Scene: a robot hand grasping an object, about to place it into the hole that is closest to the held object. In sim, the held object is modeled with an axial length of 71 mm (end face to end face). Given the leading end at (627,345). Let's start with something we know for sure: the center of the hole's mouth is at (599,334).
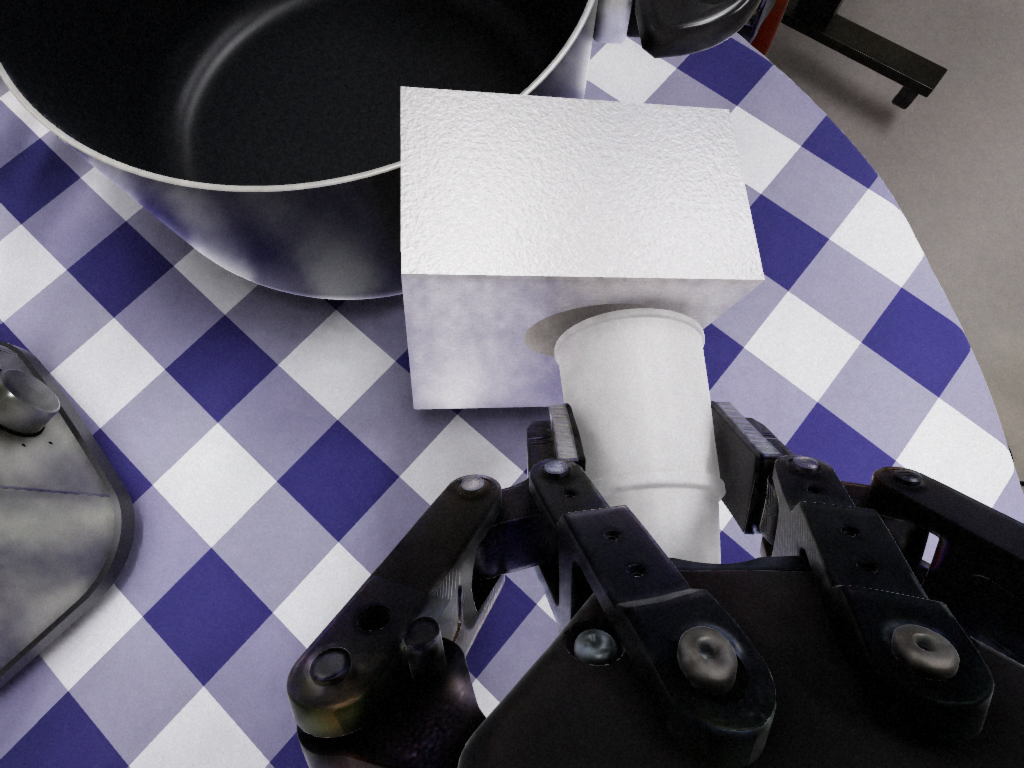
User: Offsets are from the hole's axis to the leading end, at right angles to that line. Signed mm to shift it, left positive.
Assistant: 8.4 mm

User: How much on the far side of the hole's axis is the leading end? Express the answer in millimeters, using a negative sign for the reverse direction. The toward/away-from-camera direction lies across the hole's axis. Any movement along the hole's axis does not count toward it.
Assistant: -0.2

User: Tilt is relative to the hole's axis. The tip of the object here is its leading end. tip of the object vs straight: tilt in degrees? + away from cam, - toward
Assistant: +9°

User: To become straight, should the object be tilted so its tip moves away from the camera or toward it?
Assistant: It should be tilted so its tip moves toward the camera.

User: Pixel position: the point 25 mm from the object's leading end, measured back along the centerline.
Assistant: (637,420)

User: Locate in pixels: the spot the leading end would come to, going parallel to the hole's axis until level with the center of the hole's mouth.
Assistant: (625,330)

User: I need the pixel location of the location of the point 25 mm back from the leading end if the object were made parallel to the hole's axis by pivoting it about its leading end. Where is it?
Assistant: (637,423)
